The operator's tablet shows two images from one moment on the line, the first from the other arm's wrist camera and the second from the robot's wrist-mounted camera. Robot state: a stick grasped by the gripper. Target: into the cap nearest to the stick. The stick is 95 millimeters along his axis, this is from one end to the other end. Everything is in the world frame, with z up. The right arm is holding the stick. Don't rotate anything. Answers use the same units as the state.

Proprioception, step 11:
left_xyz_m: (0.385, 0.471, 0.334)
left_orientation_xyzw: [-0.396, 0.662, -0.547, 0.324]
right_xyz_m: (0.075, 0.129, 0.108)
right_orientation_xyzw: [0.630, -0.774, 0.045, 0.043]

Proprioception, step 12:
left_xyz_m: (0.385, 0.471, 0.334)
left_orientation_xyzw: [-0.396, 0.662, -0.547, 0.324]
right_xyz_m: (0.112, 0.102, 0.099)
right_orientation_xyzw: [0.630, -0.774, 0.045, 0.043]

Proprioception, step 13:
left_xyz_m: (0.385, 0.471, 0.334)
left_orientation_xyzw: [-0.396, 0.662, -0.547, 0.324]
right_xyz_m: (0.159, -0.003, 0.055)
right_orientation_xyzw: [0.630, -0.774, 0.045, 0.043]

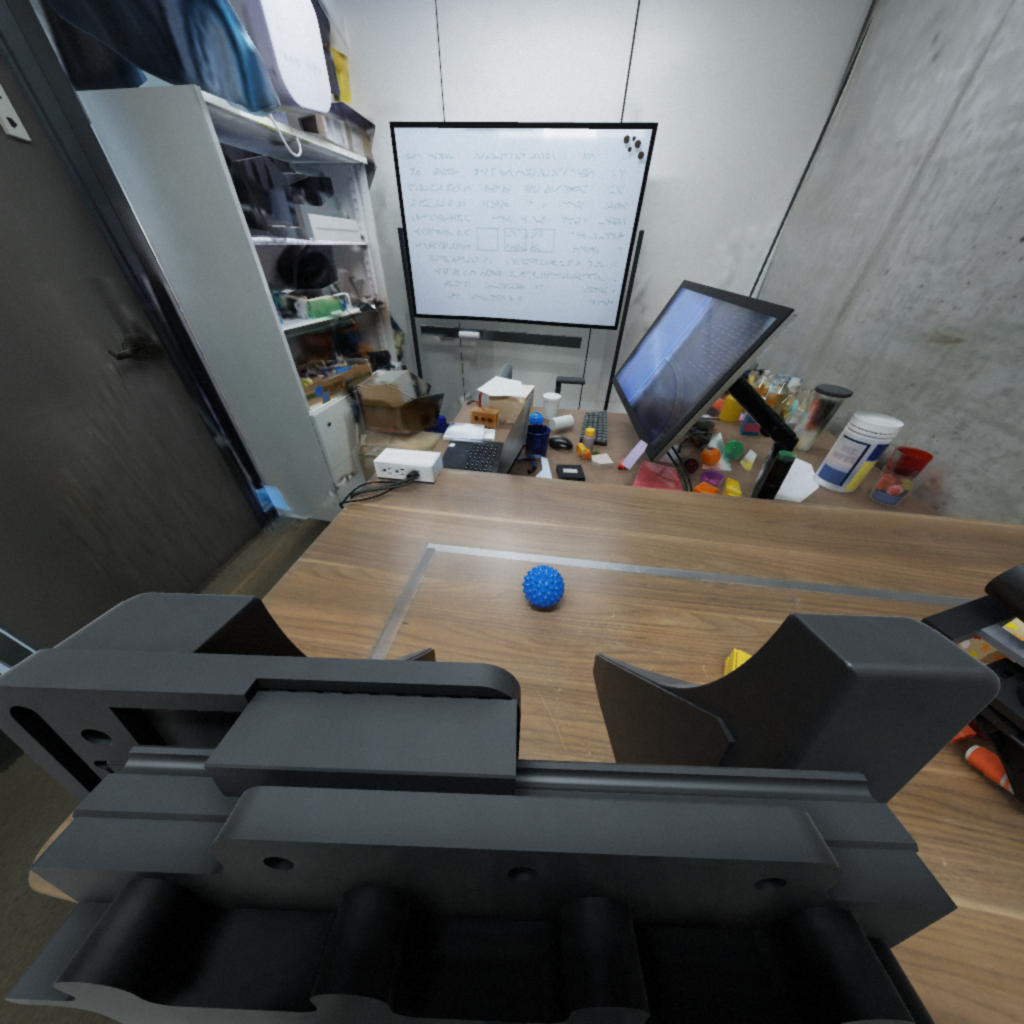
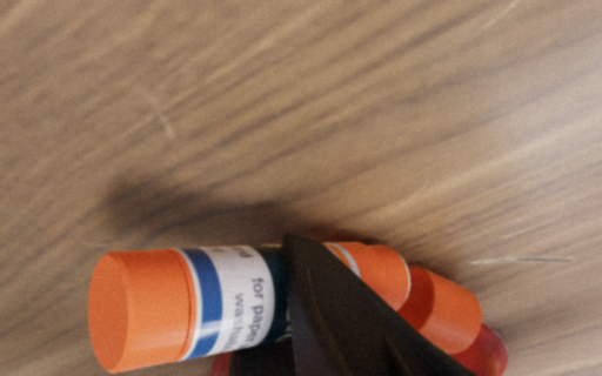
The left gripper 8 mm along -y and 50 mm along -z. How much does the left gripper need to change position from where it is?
(0.000, -0.008, -0.050)
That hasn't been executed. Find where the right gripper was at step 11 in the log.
(0.075, 0.129, 0.108)
